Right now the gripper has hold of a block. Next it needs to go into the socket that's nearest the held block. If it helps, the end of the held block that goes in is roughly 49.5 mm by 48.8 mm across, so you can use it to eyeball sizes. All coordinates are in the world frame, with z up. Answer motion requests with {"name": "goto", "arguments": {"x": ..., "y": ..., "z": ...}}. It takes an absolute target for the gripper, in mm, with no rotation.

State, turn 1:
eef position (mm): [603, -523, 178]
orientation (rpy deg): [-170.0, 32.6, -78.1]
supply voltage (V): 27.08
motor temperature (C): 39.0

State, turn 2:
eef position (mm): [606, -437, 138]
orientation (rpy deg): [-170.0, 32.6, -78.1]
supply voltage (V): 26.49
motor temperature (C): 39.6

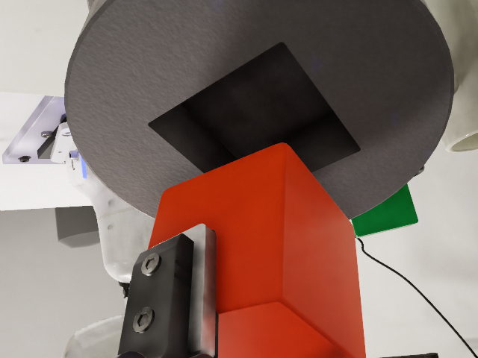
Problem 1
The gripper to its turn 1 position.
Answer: {"name": "goto", "arguments": {"x": 603, "y": -523, "z": 178}}

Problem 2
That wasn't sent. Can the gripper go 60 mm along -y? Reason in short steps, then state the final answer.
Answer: Now at [606, -437, 138]
Move by [0, -60, 0]
x: 606 + 0 = 606
y: -437 - 60 = -497
z: 138 + 0 = 138
Answer: {"name": "goto", "arguments": {"x": 606, "y": -497, "z": 138}}
